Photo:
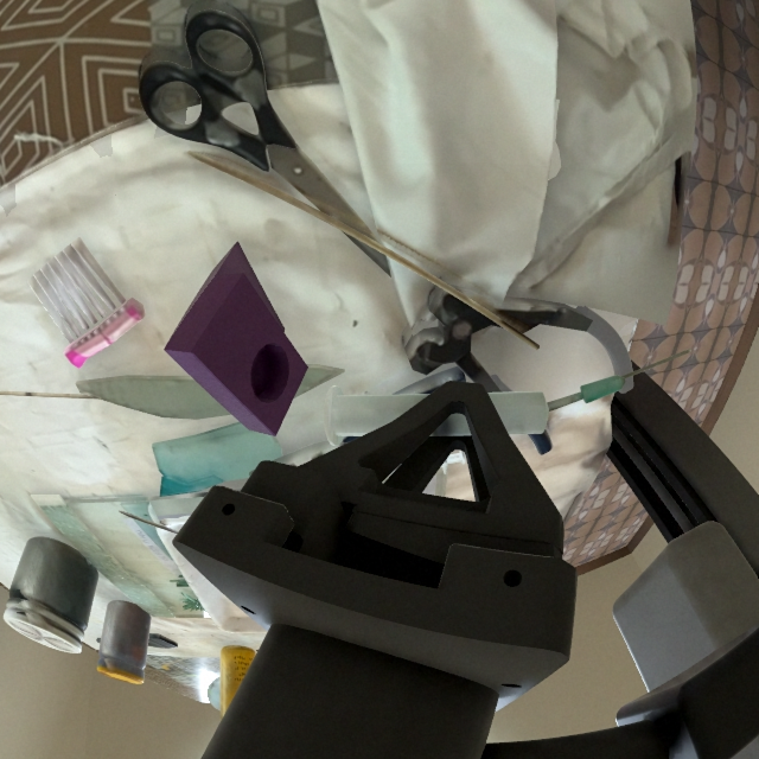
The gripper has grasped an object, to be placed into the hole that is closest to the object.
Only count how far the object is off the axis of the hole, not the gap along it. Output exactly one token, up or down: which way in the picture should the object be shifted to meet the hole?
up
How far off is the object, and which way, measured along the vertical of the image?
12.9 mm toward the bottom
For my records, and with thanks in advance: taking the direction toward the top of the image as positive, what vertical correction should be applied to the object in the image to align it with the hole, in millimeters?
+12.9 mm
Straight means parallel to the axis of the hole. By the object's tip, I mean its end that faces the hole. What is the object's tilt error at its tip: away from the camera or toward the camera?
The tip is off by 10.8° toward the camera.
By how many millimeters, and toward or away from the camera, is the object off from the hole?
8.5 mm away from the camera.
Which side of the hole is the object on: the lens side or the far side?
the far side
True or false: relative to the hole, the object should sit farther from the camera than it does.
False
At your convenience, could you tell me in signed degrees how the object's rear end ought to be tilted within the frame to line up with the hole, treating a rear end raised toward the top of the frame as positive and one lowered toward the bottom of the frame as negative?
-9.4°
